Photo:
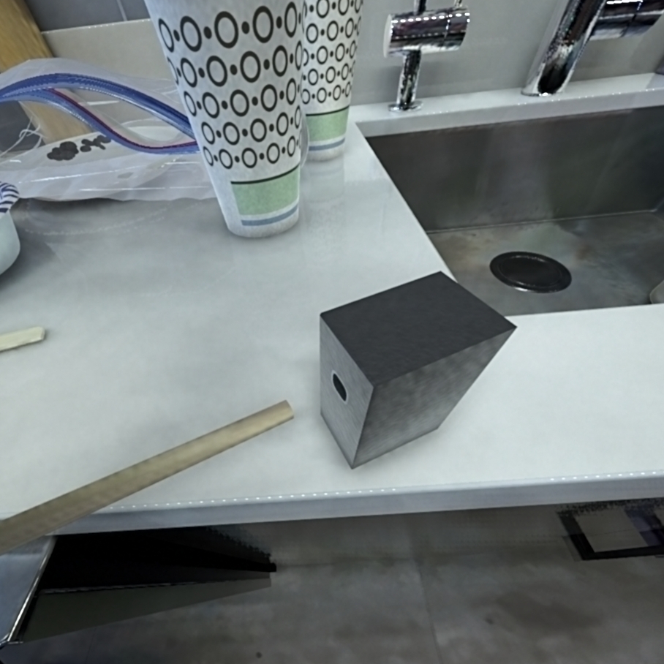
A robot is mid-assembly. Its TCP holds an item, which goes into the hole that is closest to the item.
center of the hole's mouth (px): [339, 387]
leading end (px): [289, 409]
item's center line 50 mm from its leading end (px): [87, 496]
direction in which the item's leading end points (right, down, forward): [0.88, -0.36, 0.32]
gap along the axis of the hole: 16 mm
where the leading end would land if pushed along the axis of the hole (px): [341, 387]
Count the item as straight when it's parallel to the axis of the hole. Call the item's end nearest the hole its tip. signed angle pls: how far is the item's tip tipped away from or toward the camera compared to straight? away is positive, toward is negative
+8°
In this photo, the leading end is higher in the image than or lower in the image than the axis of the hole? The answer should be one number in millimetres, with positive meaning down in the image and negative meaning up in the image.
0
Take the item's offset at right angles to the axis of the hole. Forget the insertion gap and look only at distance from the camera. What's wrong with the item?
Too close to the camera.
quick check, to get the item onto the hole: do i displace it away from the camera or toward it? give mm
away from the camera, 2 mm
